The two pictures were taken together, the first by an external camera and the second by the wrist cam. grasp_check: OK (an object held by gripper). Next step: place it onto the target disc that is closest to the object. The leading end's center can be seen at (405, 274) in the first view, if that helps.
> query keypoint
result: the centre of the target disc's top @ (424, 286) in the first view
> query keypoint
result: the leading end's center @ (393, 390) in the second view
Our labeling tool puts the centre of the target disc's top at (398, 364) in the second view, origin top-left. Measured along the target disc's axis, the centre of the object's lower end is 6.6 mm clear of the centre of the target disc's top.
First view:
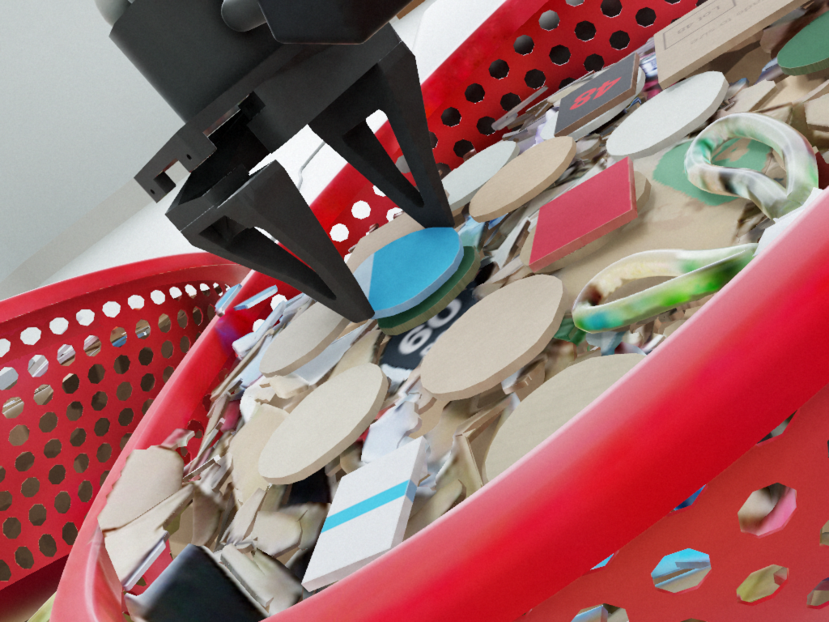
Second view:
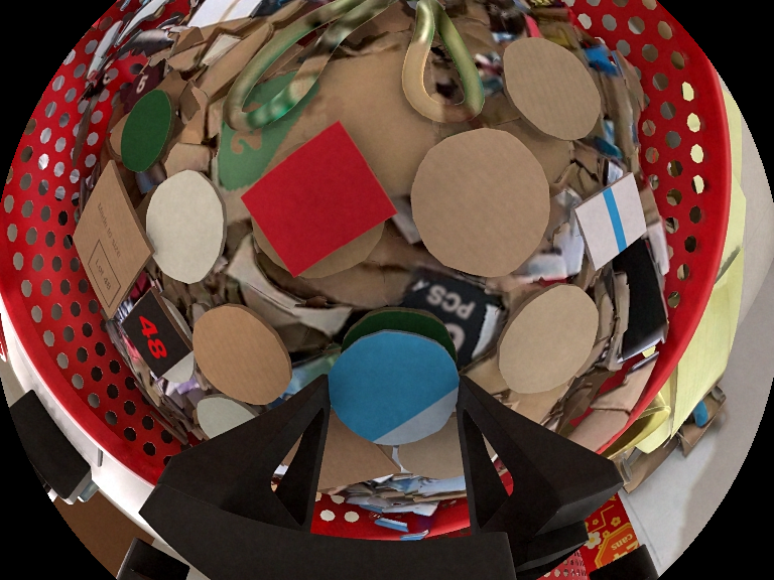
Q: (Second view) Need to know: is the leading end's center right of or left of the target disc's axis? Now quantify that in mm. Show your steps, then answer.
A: Leading end at (393, 390), target disc at (398, 364)
Gap along the axis ≈ 6.6 mm
Pushed straight on, it lands at (393, 381)
Its miss has a component of 6.3 px left
Scale that way ≈ 2.25 px/mm
Offset = 6.3 / 2.25 = 2.8 mm
Answer: Left, 2.8 mm
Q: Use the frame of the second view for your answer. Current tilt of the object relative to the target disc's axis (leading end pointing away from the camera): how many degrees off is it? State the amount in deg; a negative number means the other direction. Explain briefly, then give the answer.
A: Leading end at (393, 390)
10 mm back along its center line: (393, 401)
If it were straight, that would be at (393, 405)
The difference has a component of 3.9 px toward the camera
At about 1.82 px/mm, that's 3.9 / 1.82 = 2.1 mm
Its tail end leans asin(2.1 / 10) = 12° that way, so its leading end points away from the camera
Answer: +12
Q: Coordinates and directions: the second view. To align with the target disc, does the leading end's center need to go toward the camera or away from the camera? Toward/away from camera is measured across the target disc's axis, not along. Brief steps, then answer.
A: The second view: leading end at (393, 390), target disc at (398, 364)
The first view: leading end at (405, 274), target disc at (424, 286)
Let g be the gap along the axis, d the offset away from the second view's camera, and s the offset to the right in the second view
s ≈ -2.8 mm
In the second view it looks 11.2 mm out along the axis: 0.55 g + 0.83 d + 0.02 s = 11.2
In the first view it looks 9.1 mm out along the axis: 0.95 g + 0.25 d - 0.18 s = 9.1
Solving: g = 6.6 mm, d = 9.2 mm
Answer: Toward
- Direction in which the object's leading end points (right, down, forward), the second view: [0.02, -0.09, 1.00]
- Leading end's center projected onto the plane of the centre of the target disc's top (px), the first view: (414, 285)
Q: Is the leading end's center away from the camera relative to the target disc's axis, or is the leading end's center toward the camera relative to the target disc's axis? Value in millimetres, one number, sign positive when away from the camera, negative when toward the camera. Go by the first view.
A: +9.1
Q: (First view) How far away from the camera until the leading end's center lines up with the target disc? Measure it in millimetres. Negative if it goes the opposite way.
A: -9.1
